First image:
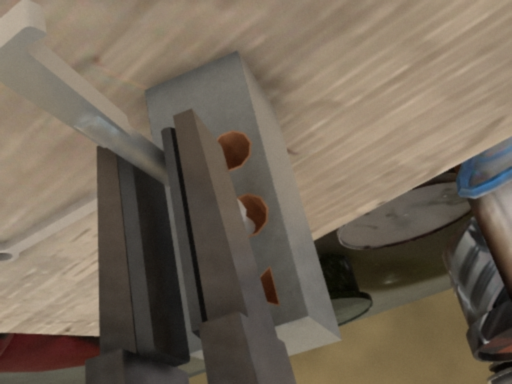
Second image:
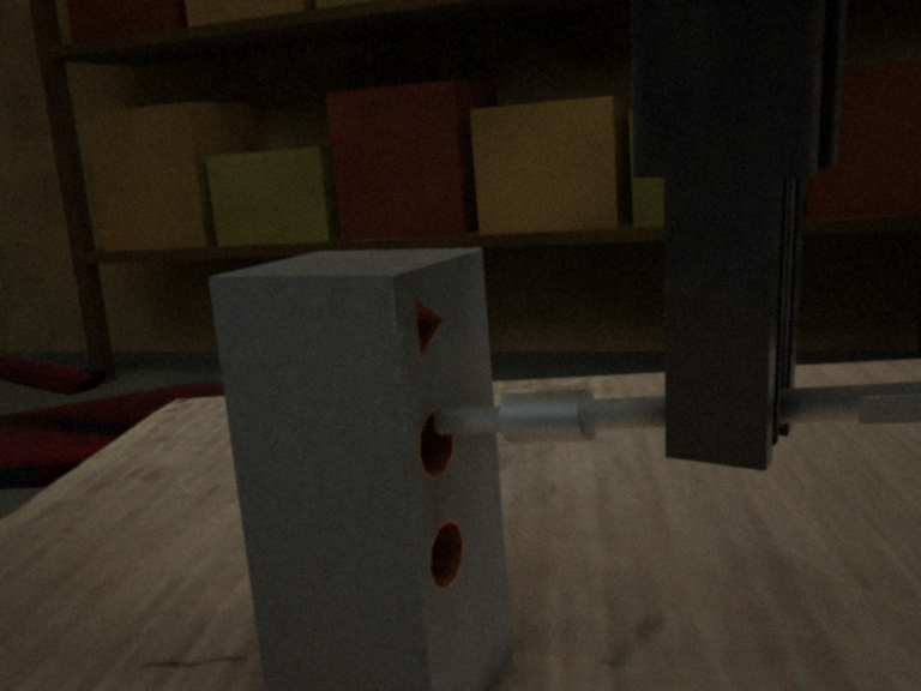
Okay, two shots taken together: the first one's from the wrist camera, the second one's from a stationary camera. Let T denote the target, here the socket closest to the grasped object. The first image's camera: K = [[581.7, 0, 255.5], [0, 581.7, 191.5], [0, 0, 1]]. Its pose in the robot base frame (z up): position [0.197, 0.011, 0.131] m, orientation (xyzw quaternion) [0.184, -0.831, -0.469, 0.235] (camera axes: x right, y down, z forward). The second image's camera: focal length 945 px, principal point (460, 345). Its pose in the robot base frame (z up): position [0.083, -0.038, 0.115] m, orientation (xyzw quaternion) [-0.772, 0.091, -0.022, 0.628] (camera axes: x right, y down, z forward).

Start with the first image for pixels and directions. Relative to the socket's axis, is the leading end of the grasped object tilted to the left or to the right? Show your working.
Leading end at (247, 227)
50 mm back along its center line: (175, 176)
If it were straight, that would be at (167, 154)
The difference has a component of 9.7 px to the right
At about 4.28 px/mm, that's 9.7 / 4.28 = 2.3 mm
Its rear end leans asin(2.3 / 50) = 3° that way, so its leading end points to the left
Final answer: left

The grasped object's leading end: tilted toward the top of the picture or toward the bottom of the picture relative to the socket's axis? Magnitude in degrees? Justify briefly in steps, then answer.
Leading end at (247, 227)
50 mm back along its center line: (175, 176)
If it were straight, that would be at (167, 154)
The difference has a component of 22.9 px toward the bottom of the picture
At about 4.26 px/mm, that's 22.9 / 4.26 = 5.4 mm
Its rear end leans asin(5.4 / 50) = 6° that way, so its leading end points toward the top of the picture
Final answer: 6° up

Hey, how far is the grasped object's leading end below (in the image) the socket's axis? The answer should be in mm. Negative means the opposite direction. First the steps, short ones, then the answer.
Leading end at (247, 227), socket at (246, 215)
Gap along the axis ≈ 1.1 mm
Pushed straight in, it lands at (249, 228)
Its miss has a component of 13.4 px toward the bottom of the picture
Scale that way ≈ 3.22 px/mm
Offset = 13.4 / 3.22 = 4.2 mm
Final answer: 4.2

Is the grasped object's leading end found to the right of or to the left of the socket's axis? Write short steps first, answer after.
Leading end at (247, 227), socket at (246, 215)
Gap along the axis ≈ 1.1 mm
Pushed straight in, it lands at (249, 228)
Its miss has a component of 3.0 px to the right
Scale that way ≈ 3.23 px/mm
Offset = 3.0 / 3.23 = 0.9 mm
Final answer: right

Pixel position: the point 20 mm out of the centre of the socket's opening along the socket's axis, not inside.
(219, 190)

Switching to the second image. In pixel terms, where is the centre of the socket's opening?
(437, 443)

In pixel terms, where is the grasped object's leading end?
(440, 422)

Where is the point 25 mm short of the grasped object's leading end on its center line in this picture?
(560, 416)

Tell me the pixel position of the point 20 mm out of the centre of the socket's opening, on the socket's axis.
(533, 451)

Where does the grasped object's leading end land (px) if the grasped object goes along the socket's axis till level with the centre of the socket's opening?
(435, 421)

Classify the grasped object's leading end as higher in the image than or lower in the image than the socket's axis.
higher

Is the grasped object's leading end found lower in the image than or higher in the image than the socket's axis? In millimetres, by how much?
4.0 mm higher
